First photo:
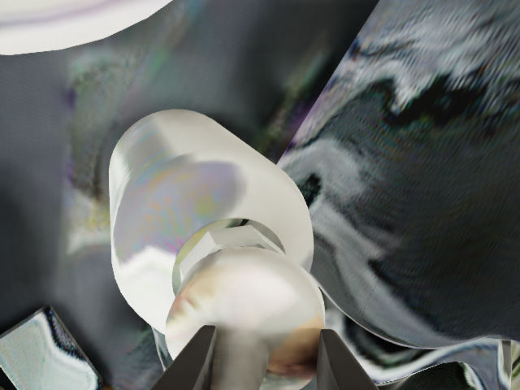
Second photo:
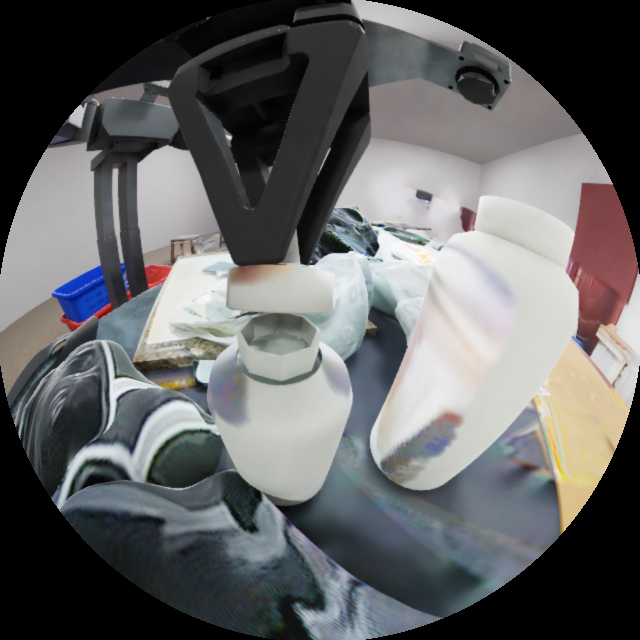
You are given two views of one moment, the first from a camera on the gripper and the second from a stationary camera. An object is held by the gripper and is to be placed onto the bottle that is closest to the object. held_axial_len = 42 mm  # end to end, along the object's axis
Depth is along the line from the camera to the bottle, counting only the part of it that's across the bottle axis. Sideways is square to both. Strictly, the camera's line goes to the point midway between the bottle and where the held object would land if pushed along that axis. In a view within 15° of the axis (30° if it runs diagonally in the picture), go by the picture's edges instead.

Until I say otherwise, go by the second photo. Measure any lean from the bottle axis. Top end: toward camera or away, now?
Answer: away

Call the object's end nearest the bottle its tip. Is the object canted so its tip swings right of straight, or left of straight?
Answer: Left
